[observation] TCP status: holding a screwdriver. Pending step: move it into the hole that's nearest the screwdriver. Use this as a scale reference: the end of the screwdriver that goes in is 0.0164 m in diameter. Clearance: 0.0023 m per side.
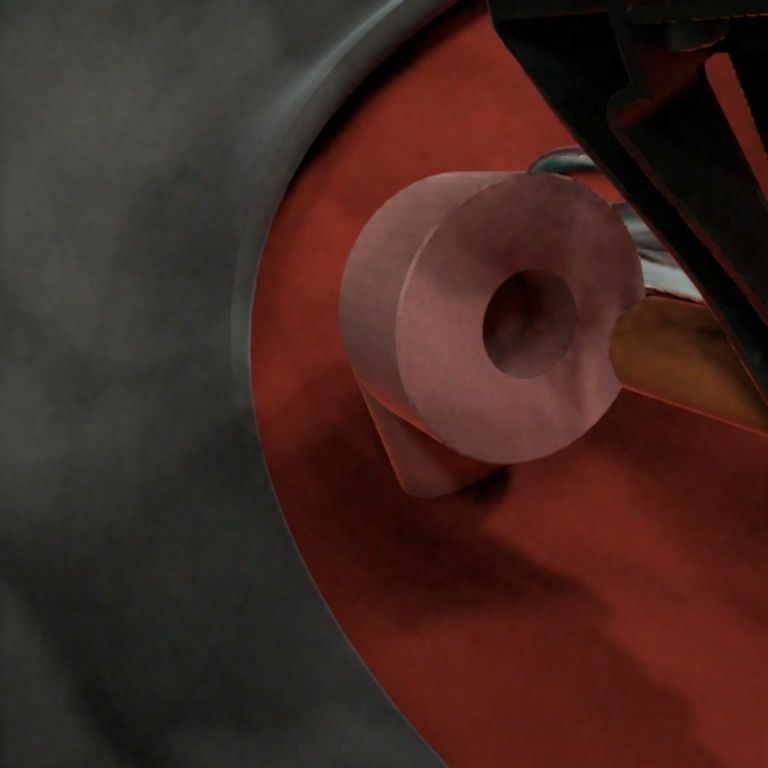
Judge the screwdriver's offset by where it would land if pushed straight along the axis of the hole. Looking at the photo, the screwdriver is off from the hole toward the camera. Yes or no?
No
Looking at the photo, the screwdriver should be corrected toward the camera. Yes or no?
Yes
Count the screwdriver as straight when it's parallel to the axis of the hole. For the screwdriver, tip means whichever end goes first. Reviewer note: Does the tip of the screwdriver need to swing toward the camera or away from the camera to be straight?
The tip needs to swing 19.6° away from the camera.
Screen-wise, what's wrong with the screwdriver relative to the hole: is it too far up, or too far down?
It's too far up on the screen.
